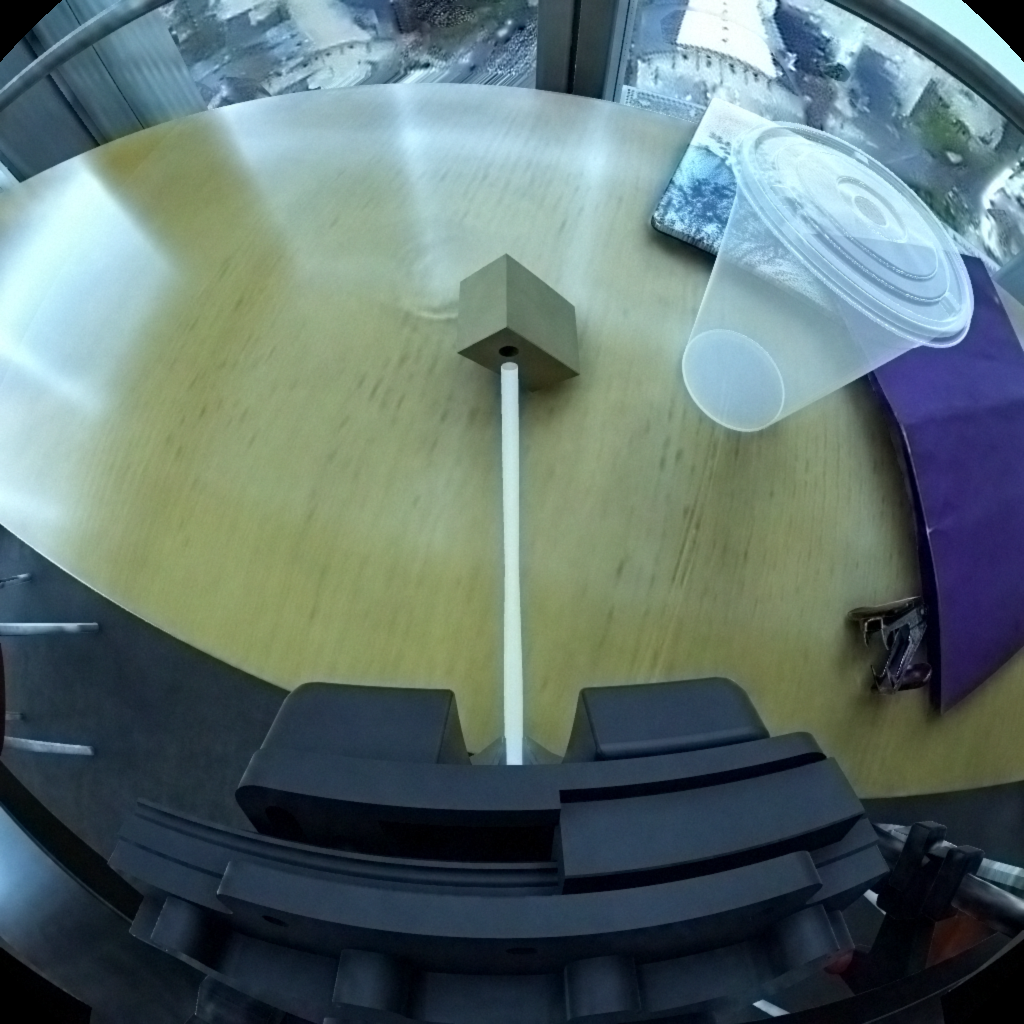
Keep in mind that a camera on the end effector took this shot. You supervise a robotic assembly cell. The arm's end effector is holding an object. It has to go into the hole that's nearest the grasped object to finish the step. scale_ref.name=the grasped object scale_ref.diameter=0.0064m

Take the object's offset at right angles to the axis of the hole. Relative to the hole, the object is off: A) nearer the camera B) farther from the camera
B
